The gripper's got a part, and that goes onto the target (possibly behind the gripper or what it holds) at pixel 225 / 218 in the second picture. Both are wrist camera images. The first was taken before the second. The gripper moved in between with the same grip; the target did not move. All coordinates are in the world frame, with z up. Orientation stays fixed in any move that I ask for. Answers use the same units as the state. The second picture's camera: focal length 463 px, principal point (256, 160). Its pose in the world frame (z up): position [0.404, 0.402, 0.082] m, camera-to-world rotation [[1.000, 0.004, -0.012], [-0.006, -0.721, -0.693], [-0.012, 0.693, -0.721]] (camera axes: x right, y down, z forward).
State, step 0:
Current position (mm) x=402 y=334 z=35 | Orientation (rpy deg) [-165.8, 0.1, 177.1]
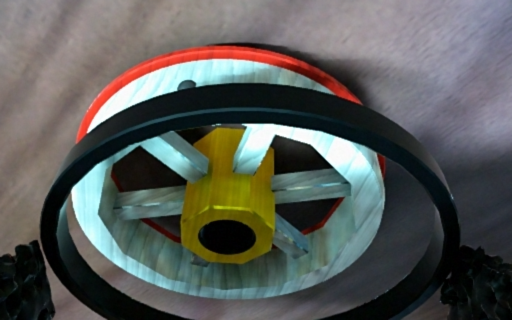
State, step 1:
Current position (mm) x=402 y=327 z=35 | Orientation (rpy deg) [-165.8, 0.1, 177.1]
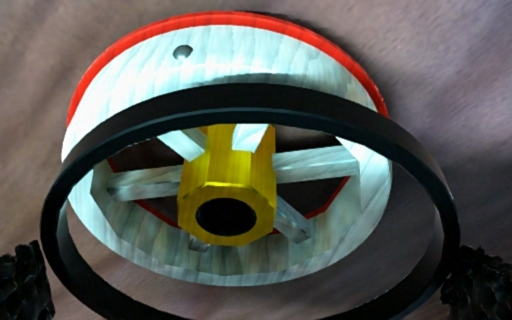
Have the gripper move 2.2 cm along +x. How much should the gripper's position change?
x=22 y=0 z=0
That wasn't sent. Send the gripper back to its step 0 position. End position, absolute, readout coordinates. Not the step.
x=402 y=334 z=35
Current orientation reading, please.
[-165.8, 0.1, 177.1]
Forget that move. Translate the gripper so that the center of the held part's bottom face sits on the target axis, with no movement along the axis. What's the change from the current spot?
x=-5 y=0 z=0
